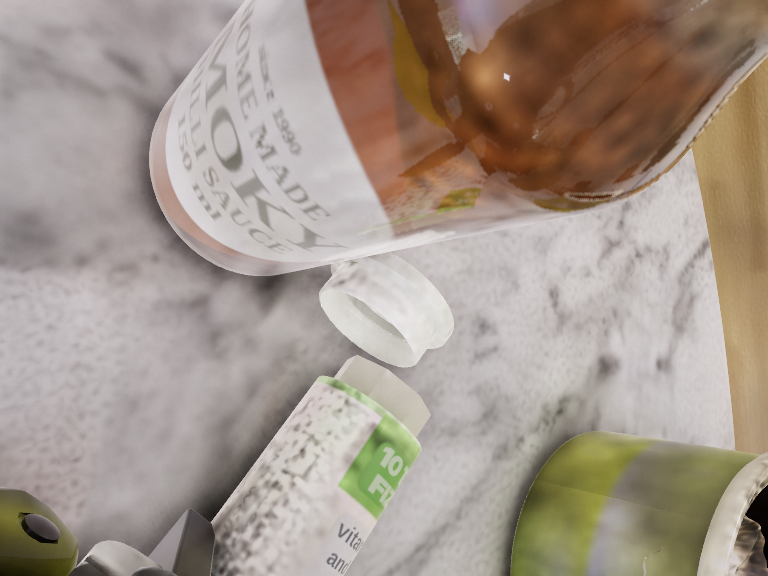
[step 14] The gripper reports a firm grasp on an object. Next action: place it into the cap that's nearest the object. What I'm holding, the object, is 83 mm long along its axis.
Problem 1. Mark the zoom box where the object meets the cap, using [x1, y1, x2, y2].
[250, 186, 640, 576]
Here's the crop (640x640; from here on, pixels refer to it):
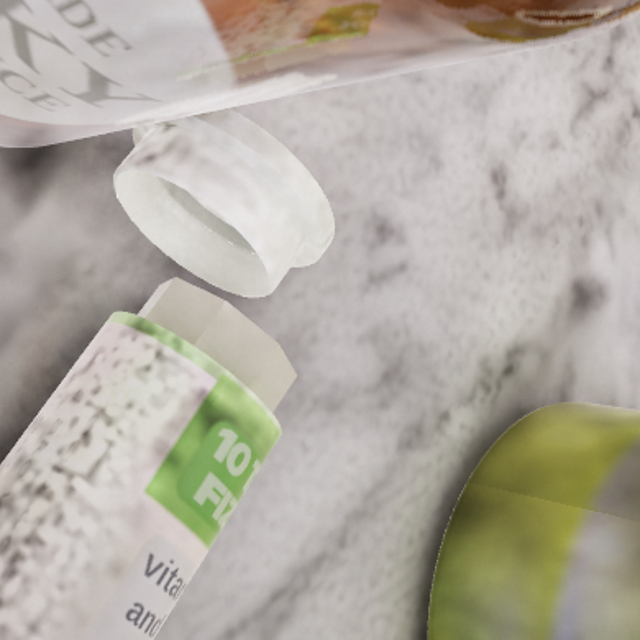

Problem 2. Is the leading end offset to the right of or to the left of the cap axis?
right

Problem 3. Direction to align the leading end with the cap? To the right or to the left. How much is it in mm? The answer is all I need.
left, 12.2 mm

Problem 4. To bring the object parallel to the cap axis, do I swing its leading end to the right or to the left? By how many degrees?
right, 1°

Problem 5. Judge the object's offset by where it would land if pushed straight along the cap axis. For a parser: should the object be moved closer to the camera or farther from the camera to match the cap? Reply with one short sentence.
It should be moved closer to the camera.

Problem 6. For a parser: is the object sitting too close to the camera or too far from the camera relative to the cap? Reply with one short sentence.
It is too far from the camera.
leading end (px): (227, 328)
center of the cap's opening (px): (191, 235)
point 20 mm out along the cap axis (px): (105, 345)
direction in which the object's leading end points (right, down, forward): [0.56, -0.73, 0.39]
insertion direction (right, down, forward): [0.57, -0.72, 0.41]
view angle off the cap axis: 70°
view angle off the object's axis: 75°
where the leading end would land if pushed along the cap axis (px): (252, 293)
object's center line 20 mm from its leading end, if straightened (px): (144, 444)
